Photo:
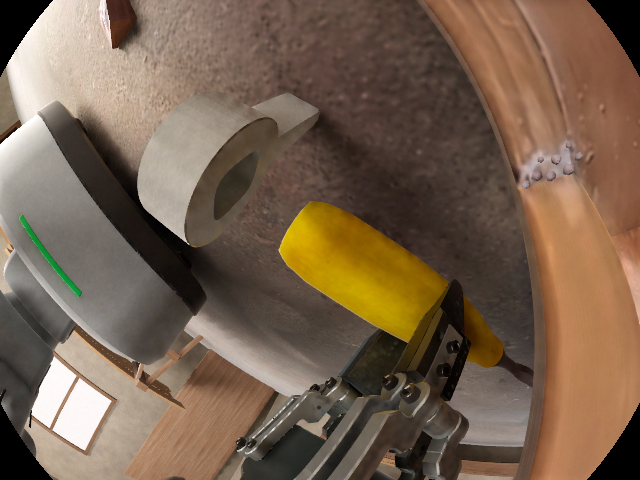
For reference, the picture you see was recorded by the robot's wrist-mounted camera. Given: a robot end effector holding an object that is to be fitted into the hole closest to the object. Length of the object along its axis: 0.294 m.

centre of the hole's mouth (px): [236, 185]
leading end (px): [292, 224]
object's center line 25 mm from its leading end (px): [340, 255]
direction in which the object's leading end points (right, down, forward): [-0.84, -0.54, -0.06]
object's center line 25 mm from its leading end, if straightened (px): [340, 255]
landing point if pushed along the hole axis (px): [235, 187]
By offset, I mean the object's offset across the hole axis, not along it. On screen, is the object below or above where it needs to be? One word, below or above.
below
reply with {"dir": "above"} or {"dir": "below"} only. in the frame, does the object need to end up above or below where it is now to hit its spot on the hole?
{"dir": "above"}
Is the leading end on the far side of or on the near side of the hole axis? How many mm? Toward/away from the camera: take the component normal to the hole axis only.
0.3 mm to the near side
